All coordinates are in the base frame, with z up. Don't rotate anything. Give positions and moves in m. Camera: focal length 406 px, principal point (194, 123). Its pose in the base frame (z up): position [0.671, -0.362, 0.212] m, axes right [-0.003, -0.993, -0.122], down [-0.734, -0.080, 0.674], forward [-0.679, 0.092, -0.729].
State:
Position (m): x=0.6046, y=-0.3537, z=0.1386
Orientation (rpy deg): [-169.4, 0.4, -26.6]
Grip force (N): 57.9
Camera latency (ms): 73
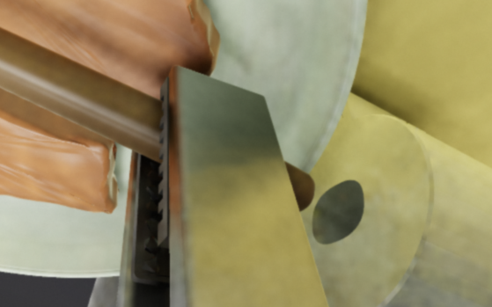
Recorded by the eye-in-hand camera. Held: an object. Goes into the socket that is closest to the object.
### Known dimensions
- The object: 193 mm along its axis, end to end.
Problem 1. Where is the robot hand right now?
x=0.6046, y=-0.3537, z=0.1386
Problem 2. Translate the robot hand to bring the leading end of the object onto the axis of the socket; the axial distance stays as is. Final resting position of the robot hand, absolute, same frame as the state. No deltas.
x=0.6059, y=-0.3543, z=0.1397
